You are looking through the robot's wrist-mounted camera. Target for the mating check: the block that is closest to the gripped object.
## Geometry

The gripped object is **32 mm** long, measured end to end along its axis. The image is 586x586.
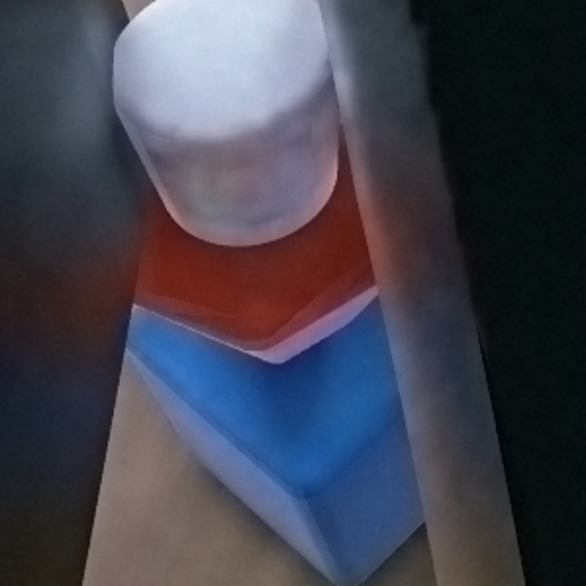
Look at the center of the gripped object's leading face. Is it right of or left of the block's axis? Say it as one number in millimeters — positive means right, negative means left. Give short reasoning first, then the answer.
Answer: Bottom at (277, 293), block at (314, 299)
Gap along the axis ≈ 4.2 mm
Pushed straight on, it lands at (285, 316)
Its miss has a component of 32.5 px left
Scale that way ≈ 10.47 px/mm
Offset = 32.5 / 10.47 = 3.1 mm
Answer: -3.1
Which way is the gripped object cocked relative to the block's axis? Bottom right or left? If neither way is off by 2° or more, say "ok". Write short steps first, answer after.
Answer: Bottom at (277, 293)
30 mm back along its center line: (223, 68)
If it were straight, that would be at (194, 77)
The difference has a component of 30.6 px right
At about 13.66 px/mm, that's 30.6 / 13.66 = 2.2 mm
Its tail end leans asin(2.2 / 30) = 4° that way, so its bottom points left
Answer: Left
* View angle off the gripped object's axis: 34°
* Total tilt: 4°
